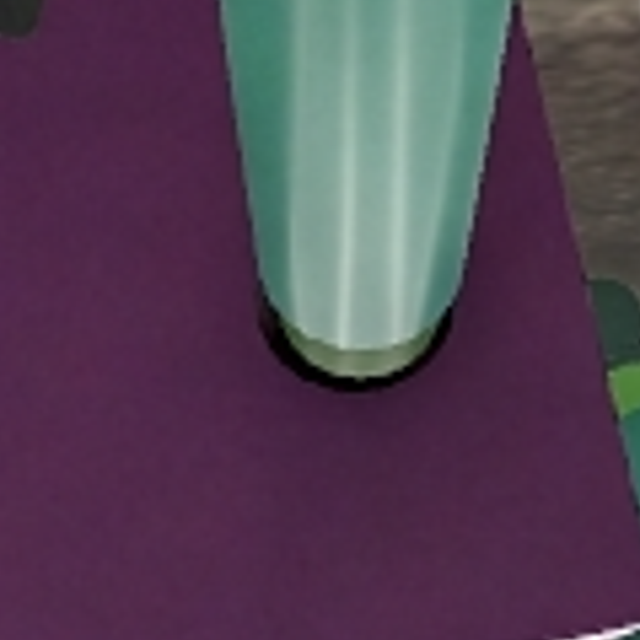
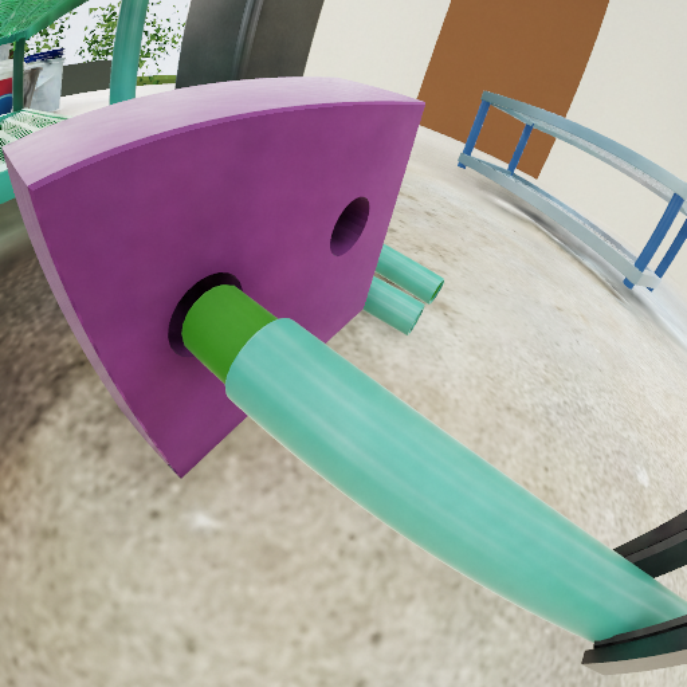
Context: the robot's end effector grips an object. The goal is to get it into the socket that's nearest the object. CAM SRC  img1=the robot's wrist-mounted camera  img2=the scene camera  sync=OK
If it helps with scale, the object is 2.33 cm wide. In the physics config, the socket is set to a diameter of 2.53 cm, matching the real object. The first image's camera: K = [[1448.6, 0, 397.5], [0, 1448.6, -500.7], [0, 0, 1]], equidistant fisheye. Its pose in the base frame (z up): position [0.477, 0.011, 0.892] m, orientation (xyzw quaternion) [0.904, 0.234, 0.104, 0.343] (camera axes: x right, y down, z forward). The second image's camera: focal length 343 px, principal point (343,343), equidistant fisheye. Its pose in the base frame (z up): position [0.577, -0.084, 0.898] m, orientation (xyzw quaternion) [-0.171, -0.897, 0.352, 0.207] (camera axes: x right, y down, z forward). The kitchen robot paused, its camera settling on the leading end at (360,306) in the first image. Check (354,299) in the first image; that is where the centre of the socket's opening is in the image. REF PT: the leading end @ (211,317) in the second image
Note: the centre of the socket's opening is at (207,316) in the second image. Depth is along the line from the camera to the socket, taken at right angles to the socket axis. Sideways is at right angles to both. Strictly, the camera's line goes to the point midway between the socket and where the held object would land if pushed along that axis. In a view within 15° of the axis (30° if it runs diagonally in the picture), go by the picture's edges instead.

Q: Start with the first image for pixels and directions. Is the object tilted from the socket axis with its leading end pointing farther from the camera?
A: No
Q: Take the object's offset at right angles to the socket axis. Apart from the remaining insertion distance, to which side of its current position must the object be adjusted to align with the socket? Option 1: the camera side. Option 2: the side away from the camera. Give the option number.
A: 2
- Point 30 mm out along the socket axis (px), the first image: (355,224)
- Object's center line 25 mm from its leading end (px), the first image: (361,235)
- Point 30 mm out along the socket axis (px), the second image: (293,383)
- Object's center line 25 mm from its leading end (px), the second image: (283,377)
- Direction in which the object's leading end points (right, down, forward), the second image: [-0.79, -0.57, 0.23]
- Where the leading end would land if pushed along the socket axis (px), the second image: (205,312)
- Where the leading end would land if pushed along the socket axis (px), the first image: (360,311)
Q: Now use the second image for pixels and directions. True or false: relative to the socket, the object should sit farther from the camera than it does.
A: True
